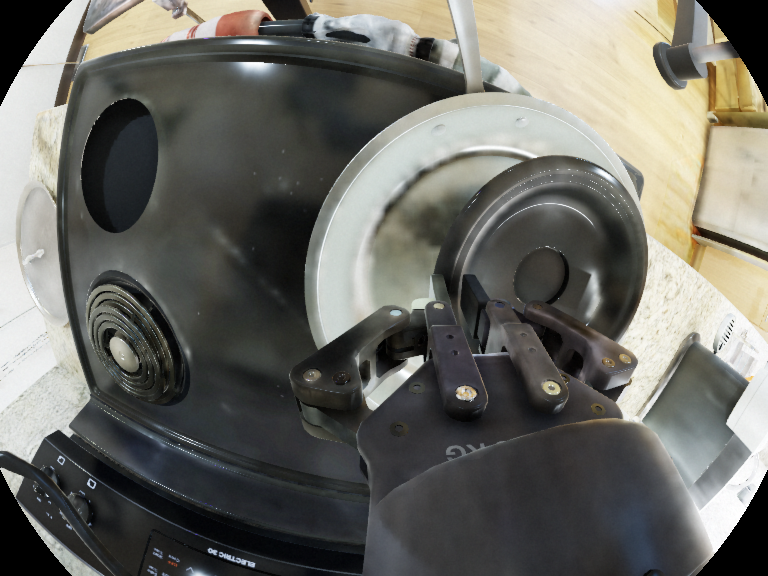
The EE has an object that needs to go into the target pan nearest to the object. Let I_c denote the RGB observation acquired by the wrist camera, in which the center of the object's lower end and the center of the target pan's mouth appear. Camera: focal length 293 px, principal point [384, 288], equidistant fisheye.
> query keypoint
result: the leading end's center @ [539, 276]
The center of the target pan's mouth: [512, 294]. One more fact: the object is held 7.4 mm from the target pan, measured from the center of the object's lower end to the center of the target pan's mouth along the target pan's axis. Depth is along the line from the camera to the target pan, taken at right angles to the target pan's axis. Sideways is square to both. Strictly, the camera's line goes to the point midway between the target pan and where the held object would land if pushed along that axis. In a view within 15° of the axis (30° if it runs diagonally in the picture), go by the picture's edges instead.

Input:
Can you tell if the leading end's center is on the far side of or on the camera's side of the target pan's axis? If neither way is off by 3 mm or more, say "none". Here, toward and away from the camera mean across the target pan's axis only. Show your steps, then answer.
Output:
Leading end at [539, 276], target pan at [512, 294]
Gap along the axis ≈ 7.4 mm
Pushed straight in, it lands at [535, 273]
Its miss has a component of 6.5 px away from the camera
Scale that way ≈ 1.03 px/mm
Offset = 6.5 / 1.03 = 6.3 mm
Answer: Far side
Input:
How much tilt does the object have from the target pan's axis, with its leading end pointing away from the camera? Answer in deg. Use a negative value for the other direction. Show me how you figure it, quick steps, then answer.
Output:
If it were straight, the object would be seen about 35° from end-on
It's seen about 36° from end-on
Its tail end leans 36 - 35 = 1° away from the camera, so its leading end points towards the camera
Answer: -1
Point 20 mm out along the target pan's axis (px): [522, 304]
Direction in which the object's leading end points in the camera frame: [-0.02, -0.37, 0.93]
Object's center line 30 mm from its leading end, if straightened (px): [559, 290]
